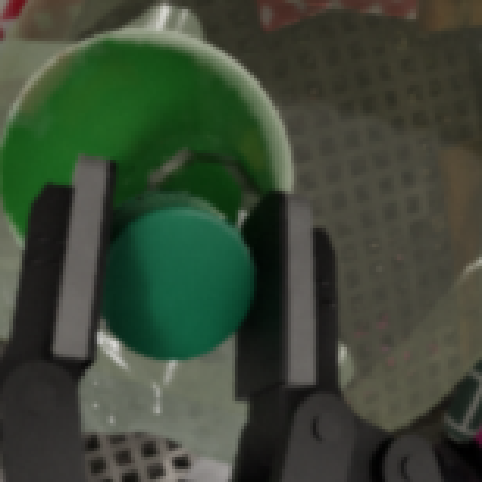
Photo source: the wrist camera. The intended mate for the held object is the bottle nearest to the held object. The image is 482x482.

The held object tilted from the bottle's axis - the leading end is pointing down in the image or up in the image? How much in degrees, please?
Up, 2 deg
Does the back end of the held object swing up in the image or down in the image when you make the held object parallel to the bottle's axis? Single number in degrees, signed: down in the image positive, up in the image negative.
-2
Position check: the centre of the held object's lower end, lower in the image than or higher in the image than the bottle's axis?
Lower
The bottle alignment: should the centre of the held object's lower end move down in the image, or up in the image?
Up
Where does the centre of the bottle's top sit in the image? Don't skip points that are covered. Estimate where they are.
(209, 212)
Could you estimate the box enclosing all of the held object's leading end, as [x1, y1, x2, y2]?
[88, 189, 236, 335]
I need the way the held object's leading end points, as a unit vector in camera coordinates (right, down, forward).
[-0.07, -0.26, 0.96]
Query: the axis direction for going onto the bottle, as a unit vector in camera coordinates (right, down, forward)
[-0.09, -0.23, 0.97]
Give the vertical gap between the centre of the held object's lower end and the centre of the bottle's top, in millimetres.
5 mm
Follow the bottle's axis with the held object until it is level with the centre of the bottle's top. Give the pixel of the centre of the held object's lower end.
(159, 259)
